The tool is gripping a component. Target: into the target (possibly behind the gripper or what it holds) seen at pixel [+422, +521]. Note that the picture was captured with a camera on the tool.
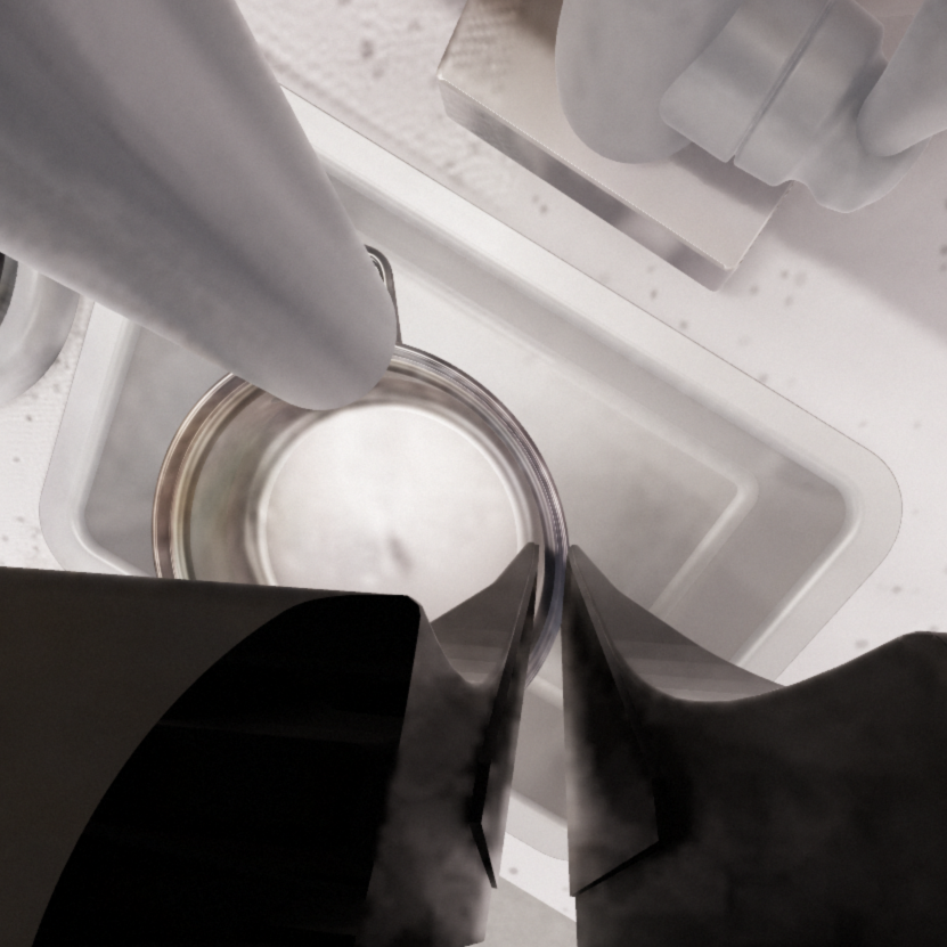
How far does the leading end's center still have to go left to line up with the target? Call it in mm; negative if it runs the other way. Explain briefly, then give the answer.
Leading end at (389, 543), target at (422, 521)
Gap along the axis ≈ 34.7 mm
Pushed straight in, it lands at (422, 520)
Its miss has a component of 0.1 px left
Scale that way ≈ 2.83 px/mm
Offset = 0.1 / 2.83 = 0.0 mm
=> 0.0
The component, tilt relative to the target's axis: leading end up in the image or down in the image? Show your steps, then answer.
Leading end at (389, 543)
30 mm back along its center line: (354, 565)
If it were straight, that would be at (349, 572)
The difference has a component of 7.0 px up in the image
At about 4.14 px/mm, that's 7.0 / 4.14 = 1.7 mm
Its back end leans asin(1.7 / 30) = 3° that way, so its leading end points down in the image
=> Down
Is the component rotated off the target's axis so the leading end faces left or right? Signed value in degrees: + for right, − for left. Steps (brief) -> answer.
Leading end at (389, 543)
30 mm back along its center line: (354, 565)
If it were straight, that would be at (349, 572)
The difference has a component of 5.7 px right
At about 4.1 px/mm, that's 5.7 / 4.1 = 1.4 mm
Its back end leans asin(1.4 / 30) = 3° that way, so its leading end points left
=> -3
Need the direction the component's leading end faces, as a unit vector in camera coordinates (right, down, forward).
[0.10, -0.24, 0.96]
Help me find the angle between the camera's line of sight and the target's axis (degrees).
19 degrees
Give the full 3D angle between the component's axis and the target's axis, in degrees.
4 degrees
